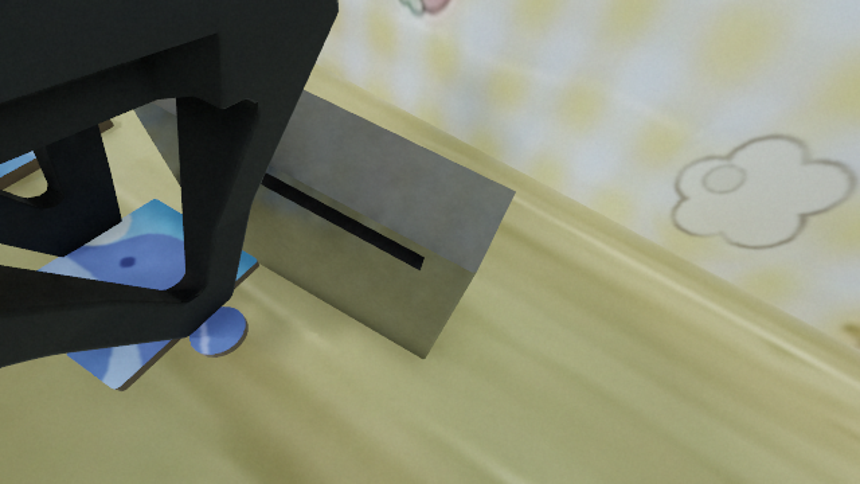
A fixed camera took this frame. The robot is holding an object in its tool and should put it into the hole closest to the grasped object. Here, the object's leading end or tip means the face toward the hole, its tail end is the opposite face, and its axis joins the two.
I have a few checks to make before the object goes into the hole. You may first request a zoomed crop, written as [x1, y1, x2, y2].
[80, 0, 550, 470]
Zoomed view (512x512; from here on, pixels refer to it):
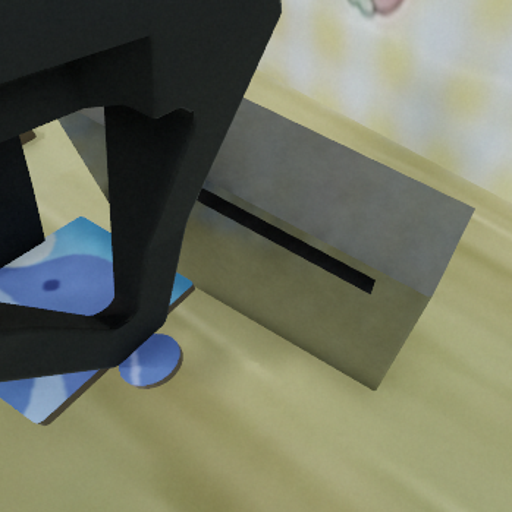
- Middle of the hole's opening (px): (250, 221)
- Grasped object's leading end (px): (138, 250)
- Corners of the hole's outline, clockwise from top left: (135, 152), (375, 280), (370, 294), (145, 172)
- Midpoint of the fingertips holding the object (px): (74, 298)
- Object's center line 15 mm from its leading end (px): (85, 290)
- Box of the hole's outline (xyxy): [135, 152, 375, 294]
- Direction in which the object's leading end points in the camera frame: [0.46, -0.67, 0.58]
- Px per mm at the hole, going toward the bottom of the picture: 4.4
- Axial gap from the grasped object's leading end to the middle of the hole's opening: 13 mm
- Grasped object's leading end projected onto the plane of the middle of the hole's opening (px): (177, 221)
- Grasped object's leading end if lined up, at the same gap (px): (209, 258)

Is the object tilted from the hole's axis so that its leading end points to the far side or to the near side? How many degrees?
1° to the near side

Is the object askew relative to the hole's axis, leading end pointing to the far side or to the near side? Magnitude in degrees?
1° to the near side

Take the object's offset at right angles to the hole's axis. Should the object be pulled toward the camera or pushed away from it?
pulled

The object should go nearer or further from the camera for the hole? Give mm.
Nearer, 33 mm.

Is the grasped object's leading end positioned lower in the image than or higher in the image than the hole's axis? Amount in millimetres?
11 mm higher
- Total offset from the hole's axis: 35 mm
